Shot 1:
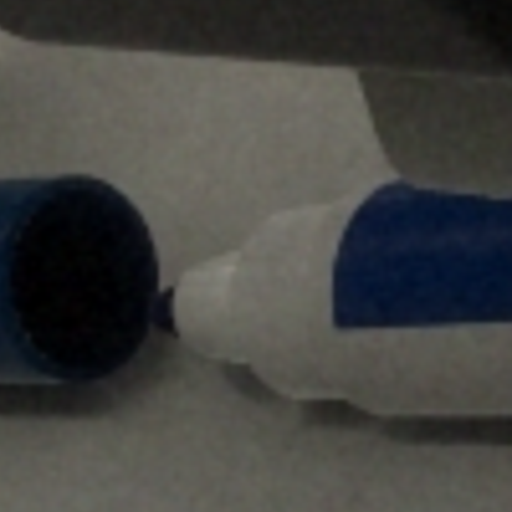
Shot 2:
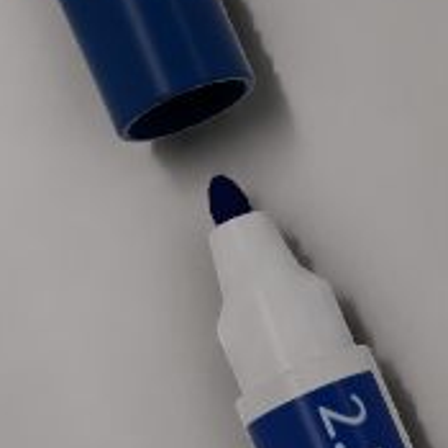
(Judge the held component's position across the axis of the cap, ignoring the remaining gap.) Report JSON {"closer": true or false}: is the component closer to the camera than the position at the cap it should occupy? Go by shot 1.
{"closer": false}
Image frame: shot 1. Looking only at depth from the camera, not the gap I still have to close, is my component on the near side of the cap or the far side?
It's on the far side.
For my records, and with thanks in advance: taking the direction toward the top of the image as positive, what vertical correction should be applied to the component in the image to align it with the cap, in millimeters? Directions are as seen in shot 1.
+3 mm
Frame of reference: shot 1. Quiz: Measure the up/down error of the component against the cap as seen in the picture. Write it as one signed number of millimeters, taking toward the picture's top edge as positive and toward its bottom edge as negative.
-3 mm
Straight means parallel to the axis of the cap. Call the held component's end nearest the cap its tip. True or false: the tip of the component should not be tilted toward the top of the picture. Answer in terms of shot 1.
False
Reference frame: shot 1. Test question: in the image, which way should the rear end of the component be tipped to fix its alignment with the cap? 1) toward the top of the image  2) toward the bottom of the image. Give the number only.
2
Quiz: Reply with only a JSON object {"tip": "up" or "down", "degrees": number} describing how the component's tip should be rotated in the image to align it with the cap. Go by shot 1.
{"tip": "up", "degrees": 2.0}
